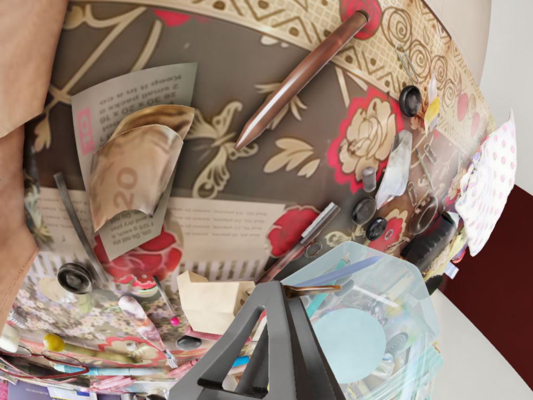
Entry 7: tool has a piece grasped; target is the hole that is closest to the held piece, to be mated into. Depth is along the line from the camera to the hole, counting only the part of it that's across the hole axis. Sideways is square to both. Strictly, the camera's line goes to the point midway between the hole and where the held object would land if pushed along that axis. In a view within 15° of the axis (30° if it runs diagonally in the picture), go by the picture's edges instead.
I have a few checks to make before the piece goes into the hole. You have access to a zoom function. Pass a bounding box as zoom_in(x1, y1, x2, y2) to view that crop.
zoom_in(190, 220, 370, 400)
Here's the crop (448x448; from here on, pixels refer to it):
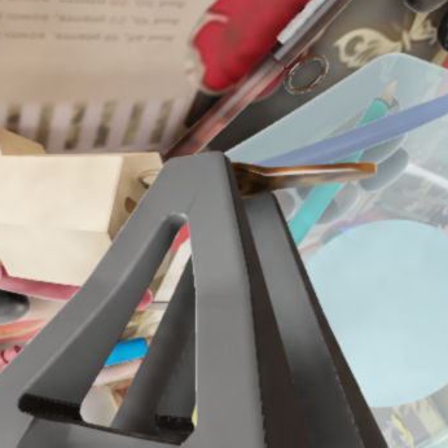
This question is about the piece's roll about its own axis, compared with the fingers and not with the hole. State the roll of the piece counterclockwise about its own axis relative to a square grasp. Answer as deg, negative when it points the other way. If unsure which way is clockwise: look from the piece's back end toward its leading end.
1
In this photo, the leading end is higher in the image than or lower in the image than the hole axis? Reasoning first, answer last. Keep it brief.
Leading end at [140, 183], hole at [146, 219]
Gap along the axis ≈ 0.3 mm
Pushed straight in, it lands at [139, 183]
Its miss has a component of 35.2 px up in the image
Scale that way ≈ 4.03 px/mm
Offset = 35.2 / 4.03 = 8.7 mm
Answer: higher
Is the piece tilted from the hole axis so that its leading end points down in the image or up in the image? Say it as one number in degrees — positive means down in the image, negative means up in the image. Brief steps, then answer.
Leading end at [140, 183]
50 mm back along its center line: [352, 171]
If it were straight, that would be at [352, 172]
The difference has a component of 0.8 px up in the image
At about 4.61 px/mm, that's 0.8 / 4.61 = 0.2 mm
Its back end leans asin(0.2 / 50) = 0° that way
Answer: 0
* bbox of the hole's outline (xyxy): [124, 197, 165, 237]
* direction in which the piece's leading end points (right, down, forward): [-0.92, 0.18, 0.35]
